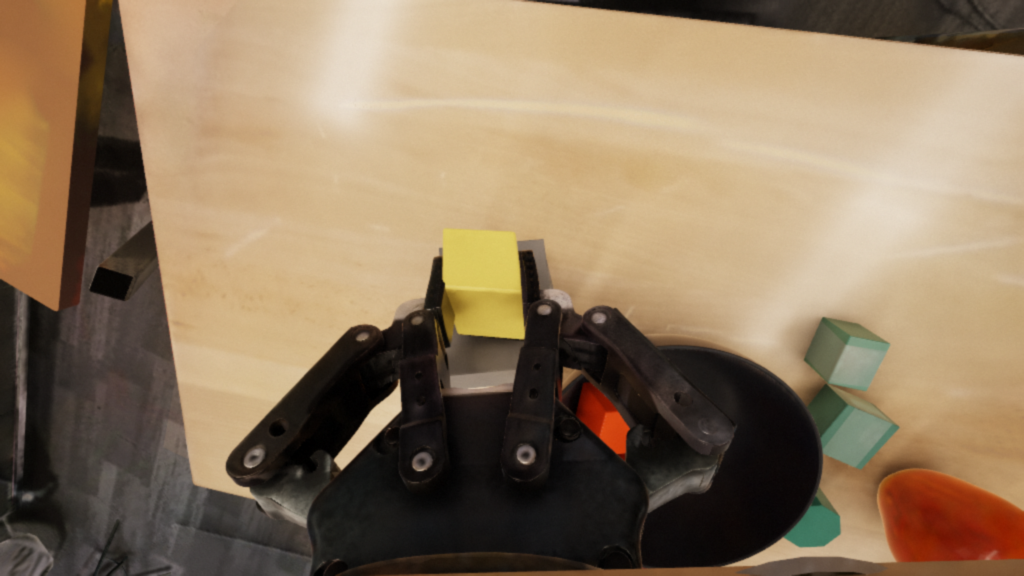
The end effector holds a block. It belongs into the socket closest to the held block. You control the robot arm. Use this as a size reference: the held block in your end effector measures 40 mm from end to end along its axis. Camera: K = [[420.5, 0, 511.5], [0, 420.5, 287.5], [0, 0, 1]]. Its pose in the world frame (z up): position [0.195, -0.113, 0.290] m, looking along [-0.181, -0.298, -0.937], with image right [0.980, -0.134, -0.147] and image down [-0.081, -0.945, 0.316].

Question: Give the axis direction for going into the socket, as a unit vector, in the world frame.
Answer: [-0.19, -0.66, -0.73]

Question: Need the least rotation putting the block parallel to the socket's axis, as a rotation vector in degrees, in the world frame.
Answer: [10, 0, -3]

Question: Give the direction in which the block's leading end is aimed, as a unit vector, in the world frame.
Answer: [-0.15, -0.79, -0.60]

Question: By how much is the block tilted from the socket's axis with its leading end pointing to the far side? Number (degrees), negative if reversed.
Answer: -11

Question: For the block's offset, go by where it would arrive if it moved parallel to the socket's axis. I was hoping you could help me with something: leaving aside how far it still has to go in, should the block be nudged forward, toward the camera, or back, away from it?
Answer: back

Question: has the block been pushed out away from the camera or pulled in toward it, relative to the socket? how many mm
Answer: pulled in toward the camera, 3.4 mm
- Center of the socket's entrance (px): (489, 305)
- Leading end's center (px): (489, 308)
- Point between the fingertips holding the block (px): (485, 270)
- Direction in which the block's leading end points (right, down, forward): [0.05, 0.57, 0.82]
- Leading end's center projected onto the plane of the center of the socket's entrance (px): (489, 311)
